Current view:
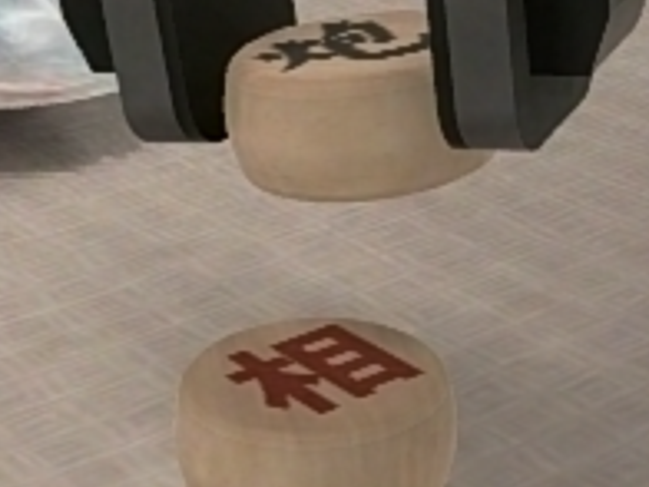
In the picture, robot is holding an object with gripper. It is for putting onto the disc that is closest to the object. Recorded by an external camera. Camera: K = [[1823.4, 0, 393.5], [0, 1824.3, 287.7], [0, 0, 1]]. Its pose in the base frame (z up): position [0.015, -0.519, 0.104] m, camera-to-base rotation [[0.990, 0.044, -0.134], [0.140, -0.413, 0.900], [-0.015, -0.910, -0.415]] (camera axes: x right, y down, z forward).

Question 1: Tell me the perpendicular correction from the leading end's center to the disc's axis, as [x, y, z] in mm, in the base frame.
[-3.5, -12.7, 0.0]

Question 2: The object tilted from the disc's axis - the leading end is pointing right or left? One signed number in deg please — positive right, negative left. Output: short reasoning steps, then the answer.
Leading end at [372, 160]
10 mm back along its center line: [359, 51]
If it were straight, that would be at [370, 52]
The difference has a component of 11.1 px left
At about 11.56 px/mm, that's 11.1 / 11.56 = 1.0 mm
Its back end leans asin(1.0 / 10) = 6° that way, so its leading end points right
Final answer: 6

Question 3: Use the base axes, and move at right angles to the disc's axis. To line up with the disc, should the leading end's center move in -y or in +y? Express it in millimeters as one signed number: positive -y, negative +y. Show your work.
Move right ≈ -5.7 mm, along [0.98, 0.18, 0.00]
Move away from the camera ≈ -11.9 mm, along [-0.18, 0.98, 0.00]
y: -5.7 × 0.18 + -11.9 × 0.98 = -12.7 mm
Final answer: 12.7

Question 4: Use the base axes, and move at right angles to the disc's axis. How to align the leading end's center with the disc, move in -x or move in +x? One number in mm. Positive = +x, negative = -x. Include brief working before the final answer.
Move right ≈ -5.7 mm, along [0.98, 0.18, 0.00]
Move away from the camera ≈ -11.9 mm, along [-0.18, 0.98, 0.00]
x: -5.7 × 0.98 + -11.9 × -0.18 = -3.4 mm
Final answer: -3.4

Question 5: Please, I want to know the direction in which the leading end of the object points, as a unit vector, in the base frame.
[0.10, -0.01, -0.99]

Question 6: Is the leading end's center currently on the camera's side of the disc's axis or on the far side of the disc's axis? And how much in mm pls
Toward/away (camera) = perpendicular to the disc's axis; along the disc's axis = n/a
11.9 mm to the far side

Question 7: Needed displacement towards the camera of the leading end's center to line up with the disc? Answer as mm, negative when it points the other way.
11.9

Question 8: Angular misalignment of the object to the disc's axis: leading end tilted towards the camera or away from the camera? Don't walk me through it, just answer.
towards

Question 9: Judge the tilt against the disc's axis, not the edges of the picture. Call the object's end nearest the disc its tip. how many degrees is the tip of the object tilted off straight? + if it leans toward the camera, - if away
+2°
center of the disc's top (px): [313, 369]
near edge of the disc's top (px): [313, 435]
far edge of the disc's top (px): [314, 311]
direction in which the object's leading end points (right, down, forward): [0.11, 0.92, 0.39]
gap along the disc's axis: 14.5 mm
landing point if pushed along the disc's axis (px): [376, 308]
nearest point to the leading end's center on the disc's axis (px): [307, 213]
